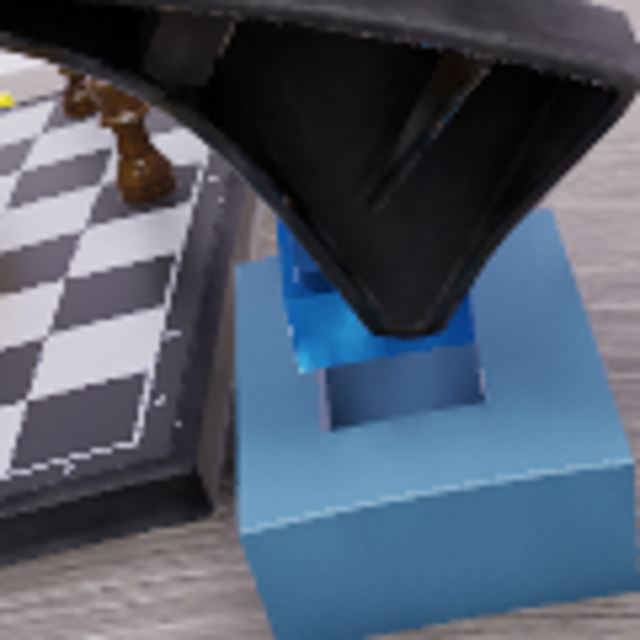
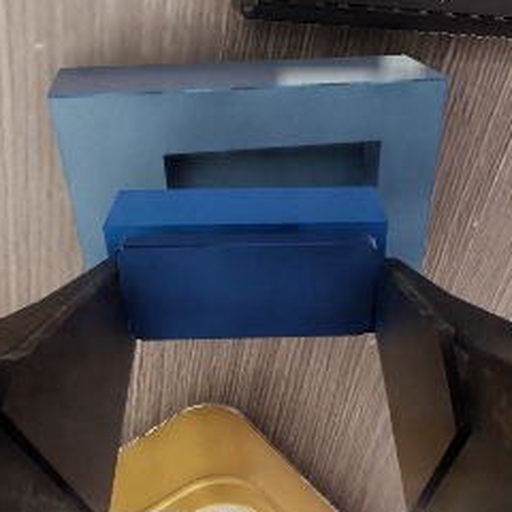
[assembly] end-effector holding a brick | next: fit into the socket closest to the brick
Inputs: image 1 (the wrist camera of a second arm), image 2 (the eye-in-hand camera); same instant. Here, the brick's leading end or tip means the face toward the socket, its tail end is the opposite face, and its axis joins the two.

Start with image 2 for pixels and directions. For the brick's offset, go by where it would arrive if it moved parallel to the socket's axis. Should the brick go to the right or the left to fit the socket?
It should go to the right.
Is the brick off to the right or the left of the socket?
It's off to the left.
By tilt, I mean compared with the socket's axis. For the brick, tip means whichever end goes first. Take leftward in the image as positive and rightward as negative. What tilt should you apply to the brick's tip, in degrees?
11°
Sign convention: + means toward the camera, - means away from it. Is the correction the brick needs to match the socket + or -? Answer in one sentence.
The correction is -.
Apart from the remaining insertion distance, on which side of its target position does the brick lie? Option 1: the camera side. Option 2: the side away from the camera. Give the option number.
1
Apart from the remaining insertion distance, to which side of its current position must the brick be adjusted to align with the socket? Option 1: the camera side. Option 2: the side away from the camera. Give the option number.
2
